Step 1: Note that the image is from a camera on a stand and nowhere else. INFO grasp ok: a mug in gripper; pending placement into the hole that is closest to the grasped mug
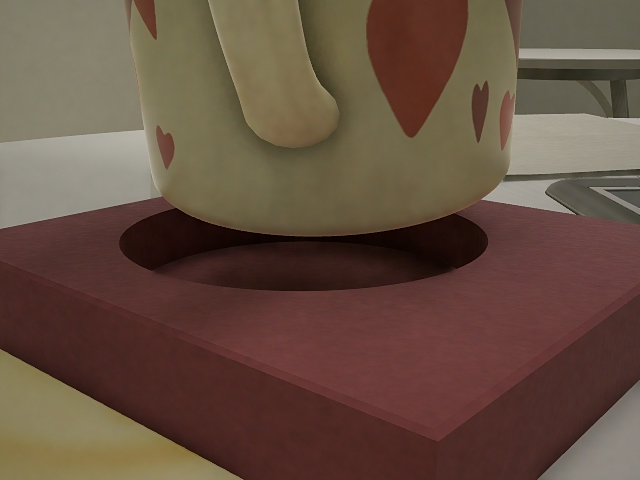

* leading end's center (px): (330, 168)
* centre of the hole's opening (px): (304, 231)
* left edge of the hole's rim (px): (124, 231)
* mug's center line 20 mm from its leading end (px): (326, 81)
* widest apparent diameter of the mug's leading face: 347 px
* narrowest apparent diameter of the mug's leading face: 121 px
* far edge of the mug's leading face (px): (327, 119)
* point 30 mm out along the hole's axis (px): (303, 96)
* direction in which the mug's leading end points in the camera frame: [0.05, 0.90, 0.43]
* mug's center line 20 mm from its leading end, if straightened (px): (330, 79)
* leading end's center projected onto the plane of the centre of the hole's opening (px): (330, 223)
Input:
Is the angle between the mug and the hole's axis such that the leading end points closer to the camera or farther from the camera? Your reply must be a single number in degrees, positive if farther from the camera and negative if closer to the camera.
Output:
10
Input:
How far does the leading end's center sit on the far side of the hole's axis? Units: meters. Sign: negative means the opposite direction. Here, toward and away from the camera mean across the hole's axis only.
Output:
0.0068
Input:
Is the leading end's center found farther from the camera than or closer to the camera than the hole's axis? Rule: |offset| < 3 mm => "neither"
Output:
farther
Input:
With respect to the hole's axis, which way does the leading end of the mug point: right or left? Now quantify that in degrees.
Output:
3° right
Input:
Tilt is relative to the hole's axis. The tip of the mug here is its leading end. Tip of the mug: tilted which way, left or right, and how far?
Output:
3° to the right
